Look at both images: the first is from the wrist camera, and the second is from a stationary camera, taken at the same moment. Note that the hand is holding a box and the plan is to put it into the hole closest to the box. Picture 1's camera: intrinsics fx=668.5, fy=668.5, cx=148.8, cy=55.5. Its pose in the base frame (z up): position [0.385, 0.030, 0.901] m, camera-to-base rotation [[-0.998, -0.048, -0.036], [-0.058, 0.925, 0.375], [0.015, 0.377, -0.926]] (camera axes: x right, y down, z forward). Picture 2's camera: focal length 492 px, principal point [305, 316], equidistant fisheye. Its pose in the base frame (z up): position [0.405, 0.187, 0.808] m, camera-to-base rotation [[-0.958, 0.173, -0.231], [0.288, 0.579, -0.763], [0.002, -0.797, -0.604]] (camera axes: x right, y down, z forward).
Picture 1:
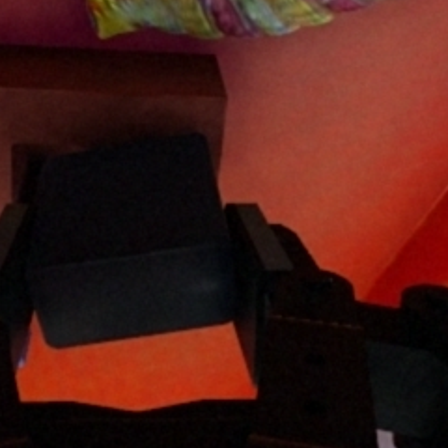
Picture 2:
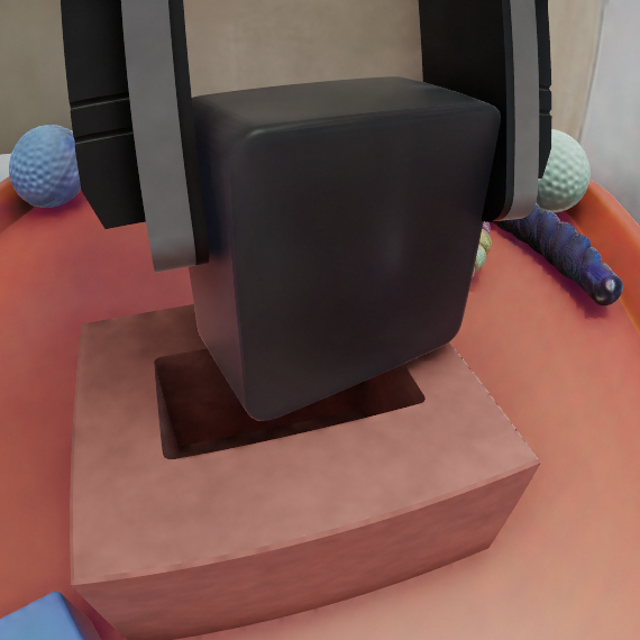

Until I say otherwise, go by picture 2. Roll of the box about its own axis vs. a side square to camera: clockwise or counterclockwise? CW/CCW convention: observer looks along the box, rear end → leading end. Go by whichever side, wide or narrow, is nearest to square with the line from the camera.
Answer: counterclockwise
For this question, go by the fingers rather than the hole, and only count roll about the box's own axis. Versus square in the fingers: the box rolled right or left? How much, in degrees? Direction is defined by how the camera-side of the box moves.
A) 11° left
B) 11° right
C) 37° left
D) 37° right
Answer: B
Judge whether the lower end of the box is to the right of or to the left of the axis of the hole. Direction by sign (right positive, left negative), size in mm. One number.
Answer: 8.3
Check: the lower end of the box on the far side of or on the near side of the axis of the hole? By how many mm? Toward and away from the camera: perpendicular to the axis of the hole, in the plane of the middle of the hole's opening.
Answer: 7.1 mm to the far side
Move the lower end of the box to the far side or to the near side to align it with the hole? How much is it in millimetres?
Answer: 7.1 mm to the near side
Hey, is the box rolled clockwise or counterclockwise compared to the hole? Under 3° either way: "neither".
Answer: counterclockwise
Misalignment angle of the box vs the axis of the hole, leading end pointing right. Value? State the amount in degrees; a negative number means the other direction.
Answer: -1
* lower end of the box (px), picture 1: [131, 179]
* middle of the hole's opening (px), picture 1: [93, 186]
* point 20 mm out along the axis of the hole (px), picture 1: [87, 233]
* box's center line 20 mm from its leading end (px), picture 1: [132, 227]
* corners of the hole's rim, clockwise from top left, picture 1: [10, 143], [177, 150], [171, 226], [12, 220]
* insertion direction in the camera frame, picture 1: [-0.02, -0.38, 0.93]
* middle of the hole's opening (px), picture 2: [283, 380]
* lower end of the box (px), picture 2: [331, 343]
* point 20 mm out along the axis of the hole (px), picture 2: [279, 281]
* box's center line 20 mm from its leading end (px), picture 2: [338, 243]
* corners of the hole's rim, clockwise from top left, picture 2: [153, 358], [373, 317], [428, 401], [163, 461]
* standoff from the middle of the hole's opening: 2.5 mm
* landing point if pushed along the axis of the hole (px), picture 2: [331, 353]
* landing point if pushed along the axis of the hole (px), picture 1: [131, 174]
